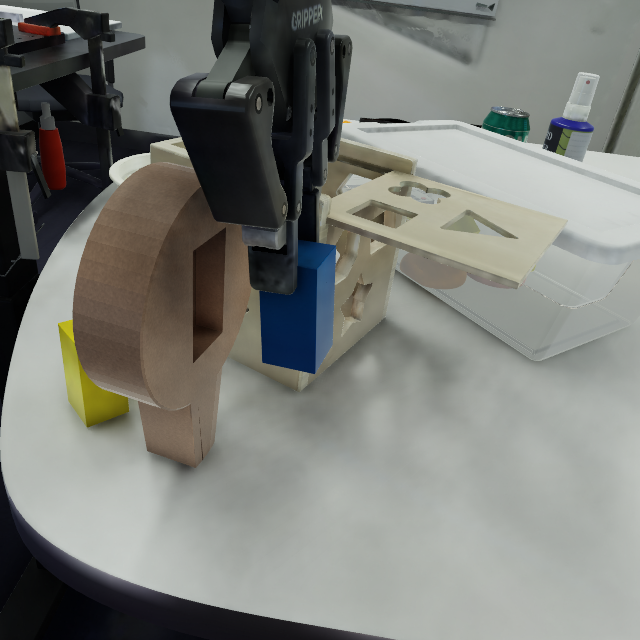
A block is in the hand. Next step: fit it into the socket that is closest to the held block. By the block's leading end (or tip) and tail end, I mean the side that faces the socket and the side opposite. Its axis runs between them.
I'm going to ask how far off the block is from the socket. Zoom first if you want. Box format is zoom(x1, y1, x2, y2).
zoom(50, 160, 300, 410)
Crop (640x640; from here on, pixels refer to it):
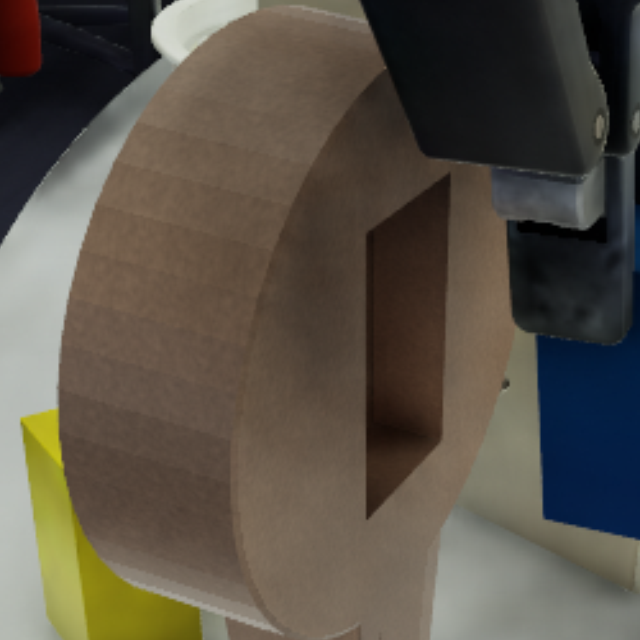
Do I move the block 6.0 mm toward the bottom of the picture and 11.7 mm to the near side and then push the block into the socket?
Not yet. Swing the block's tail end 4° toward the bottom of the picture and 4° to the far side, pivoting on its leading end. Then make that move, and push it straight in.
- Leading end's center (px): (567,359)
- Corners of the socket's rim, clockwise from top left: (366,233), (450,171), (441,441), (365,521)
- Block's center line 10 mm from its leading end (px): (613,368)
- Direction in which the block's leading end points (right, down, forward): [-0.95, -0.18, 0.27]
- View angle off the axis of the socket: 67°
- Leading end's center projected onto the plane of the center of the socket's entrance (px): (438,325)
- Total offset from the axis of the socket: 13.2 mm
